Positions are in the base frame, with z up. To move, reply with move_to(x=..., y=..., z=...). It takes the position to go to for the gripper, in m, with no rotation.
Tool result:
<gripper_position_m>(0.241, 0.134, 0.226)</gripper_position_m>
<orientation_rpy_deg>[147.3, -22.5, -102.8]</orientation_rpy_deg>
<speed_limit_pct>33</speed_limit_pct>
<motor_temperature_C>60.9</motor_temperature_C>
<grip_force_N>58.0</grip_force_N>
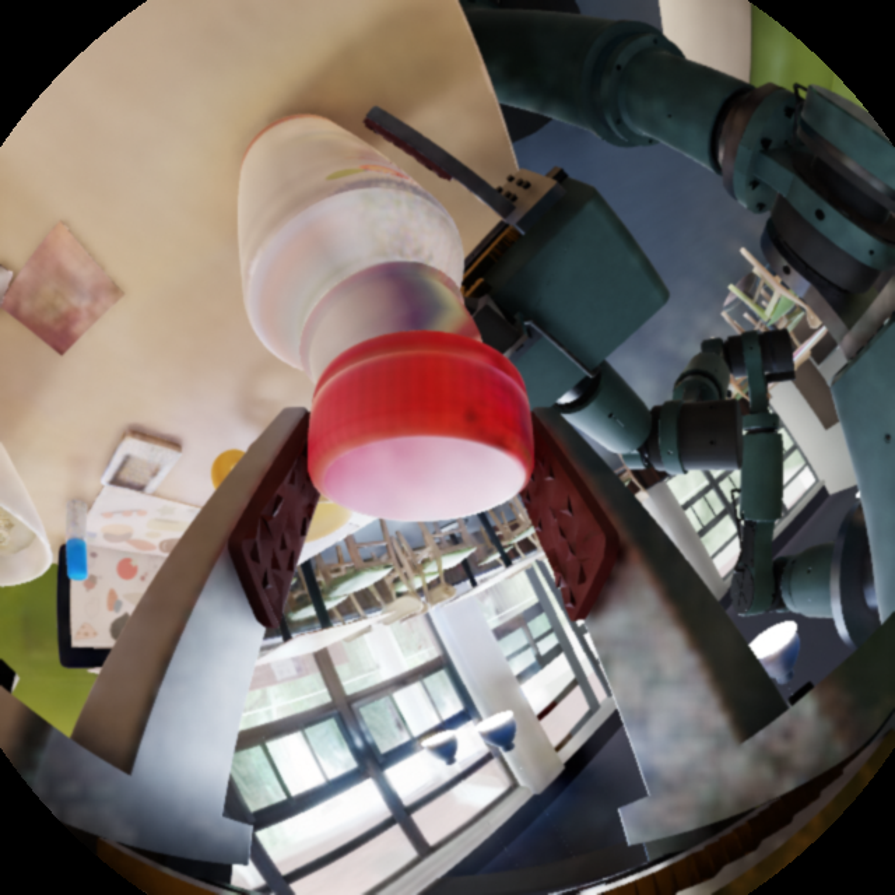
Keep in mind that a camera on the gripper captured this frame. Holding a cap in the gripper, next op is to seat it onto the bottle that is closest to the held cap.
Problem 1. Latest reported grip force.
58.0 N
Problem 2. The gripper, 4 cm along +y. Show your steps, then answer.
Now at (0.241, 0.134, 0.226)
Move by (0.000, 0.040, 0.000)
x: 0.241 + 0.000 = 0.241
y: 0.134 + 0.040 = 0.174
z: 0.226 + 0.000 = 0.226
Answer: move_to(x=0.241, y=0.174, z=0.226)
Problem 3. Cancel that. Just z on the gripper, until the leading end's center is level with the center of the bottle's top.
move_to(x=0.241, y=0.134, z=0.218)
